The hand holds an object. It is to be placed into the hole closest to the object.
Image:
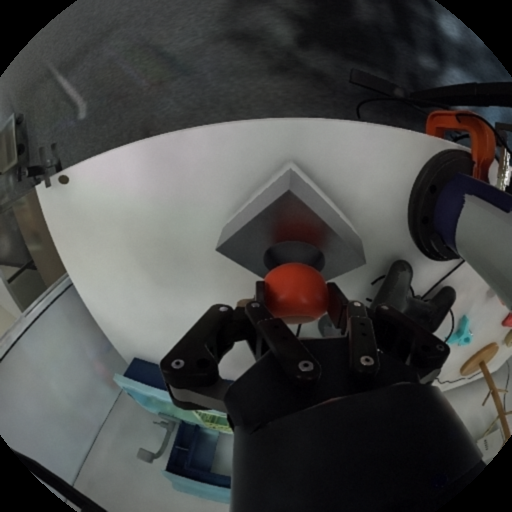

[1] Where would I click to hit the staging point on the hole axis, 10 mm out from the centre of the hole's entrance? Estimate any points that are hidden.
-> [293, 271]
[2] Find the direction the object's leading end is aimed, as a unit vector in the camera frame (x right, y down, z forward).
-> [0.03, -0.86, 0.50]
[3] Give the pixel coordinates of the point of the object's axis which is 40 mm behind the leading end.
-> [294, 315]
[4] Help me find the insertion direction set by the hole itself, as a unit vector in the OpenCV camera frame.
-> [0.16, -0.78, 0.61]
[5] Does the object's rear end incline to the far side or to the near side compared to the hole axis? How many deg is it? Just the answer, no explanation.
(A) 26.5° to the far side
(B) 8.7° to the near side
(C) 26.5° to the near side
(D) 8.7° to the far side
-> D
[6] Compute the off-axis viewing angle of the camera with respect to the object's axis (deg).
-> 63.8°
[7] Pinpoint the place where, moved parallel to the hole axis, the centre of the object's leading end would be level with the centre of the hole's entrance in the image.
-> [293, 262]
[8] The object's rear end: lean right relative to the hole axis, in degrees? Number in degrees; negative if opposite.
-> +6.2
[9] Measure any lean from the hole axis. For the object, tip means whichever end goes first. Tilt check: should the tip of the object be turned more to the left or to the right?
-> right
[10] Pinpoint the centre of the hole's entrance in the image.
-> [294, 262]
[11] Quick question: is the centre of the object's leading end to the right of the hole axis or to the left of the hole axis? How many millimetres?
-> left, 0.7 mm
